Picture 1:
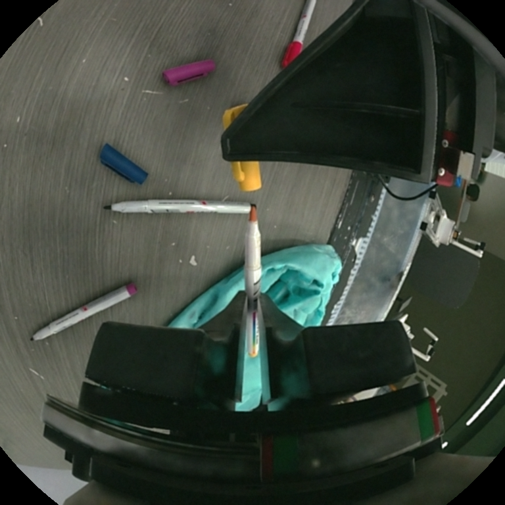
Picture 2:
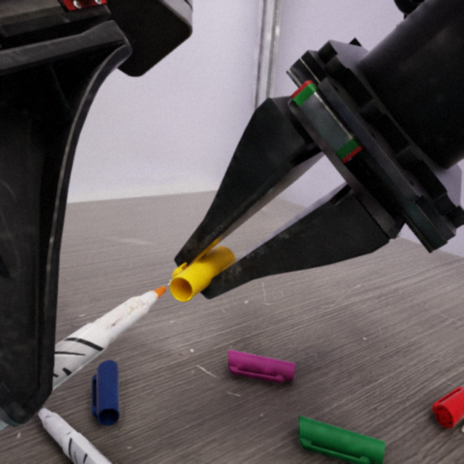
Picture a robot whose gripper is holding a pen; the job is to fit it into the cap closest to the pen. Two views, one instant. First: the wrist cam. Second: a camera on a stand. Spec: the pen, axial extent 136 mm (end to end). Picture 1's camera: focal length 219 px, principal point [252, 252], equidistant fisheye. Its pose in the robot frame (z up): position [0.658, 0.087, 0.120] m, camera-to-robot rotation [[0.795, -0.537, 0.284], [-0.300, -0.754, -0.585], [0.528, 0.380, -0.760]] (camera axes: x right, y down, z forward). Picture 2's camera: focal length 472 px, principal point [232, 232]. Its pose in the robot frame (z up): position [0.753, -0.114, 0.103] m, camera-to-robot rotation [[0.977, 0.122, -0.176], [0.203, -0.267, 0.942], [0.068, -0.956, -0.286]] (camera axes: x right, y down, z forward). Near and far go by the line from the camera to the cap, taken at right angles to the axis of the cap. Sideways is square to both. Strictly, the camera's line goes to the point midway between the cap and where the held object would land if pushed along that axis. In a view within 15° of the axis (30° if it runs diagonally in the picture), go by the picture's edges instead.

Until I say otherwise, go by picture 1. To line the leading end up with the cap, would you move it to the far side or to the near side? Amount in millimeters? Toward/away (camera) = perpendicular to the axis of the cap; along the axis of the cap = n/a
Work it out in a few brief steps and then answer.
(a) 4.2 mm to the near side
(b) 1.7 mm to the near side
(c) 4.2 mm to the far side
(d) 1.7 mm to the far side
Picture 1: leading end at [252, 206], cap at [250, 187]
Picture 2: leading end at [165, 287], cap at [181, 289]
Let g be the gap along the axis, d the offset away from picture 1's camera, and s the offset to the right in picture 1
s ≈ -0.2 mm
In picture 1 it looks 9.3 mm out along the axis: 0.96 g - 0.27 d = 9.3
In picture 2 it looks -4.1 mm across the axis (down is positive): 0.97 d + 0.26 s = -4.1
Solving: g = 8.5 mm, d = -4.2 mm
Answer: c
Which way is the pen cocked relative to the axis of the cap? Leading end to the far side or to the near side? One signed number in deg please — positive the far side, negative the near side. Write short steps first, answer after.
Leading end at [252, 206]
50 mm back along its center line: [252, 283]
If it were straight, that would be at [264, 283]
The difference has a component of 1.9 px to the far side
At about 1.06 px/mm, that's 1.9 / 1.06 = 1.8 mm
Its back end leans asin(1.8 / 50) = 2° that way, so its leading end points to the near side
Answer: -2
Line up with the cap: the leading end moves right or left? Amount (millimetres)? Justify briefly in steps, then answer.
Leading end at [252, 206], cap at [250, 187]
Gap along the axis ≈ 8.5 mm
Pushed straight in, it lands at [250, 190]
Its miss has a component of 0.4 px left
Scale that way ≈ 2.06 px/mm
Offset = 0.4 / 2.06 = 0.2 mm
Answer: Right, 0.2 mm
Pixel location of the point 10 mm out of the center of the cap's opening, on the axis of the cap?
[253, 206]
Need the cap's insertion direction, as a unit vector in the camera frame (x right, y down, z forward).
[-0.14, -0.83, -0.53]
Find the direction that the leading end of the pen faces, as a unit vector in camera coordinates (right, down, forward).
[0.00, -0.83, -0.56]
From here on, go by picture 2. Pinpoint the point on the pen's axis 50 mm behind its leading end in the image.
[62, 361]
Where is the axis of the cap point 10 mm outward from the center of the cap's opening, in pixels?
[168, 299]
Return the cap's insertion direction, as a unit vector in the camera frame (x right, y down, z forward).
[0.38, -0.25, 0.89]
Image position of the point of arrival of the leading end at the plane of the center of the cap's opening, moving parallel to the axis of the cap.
[176, 279]
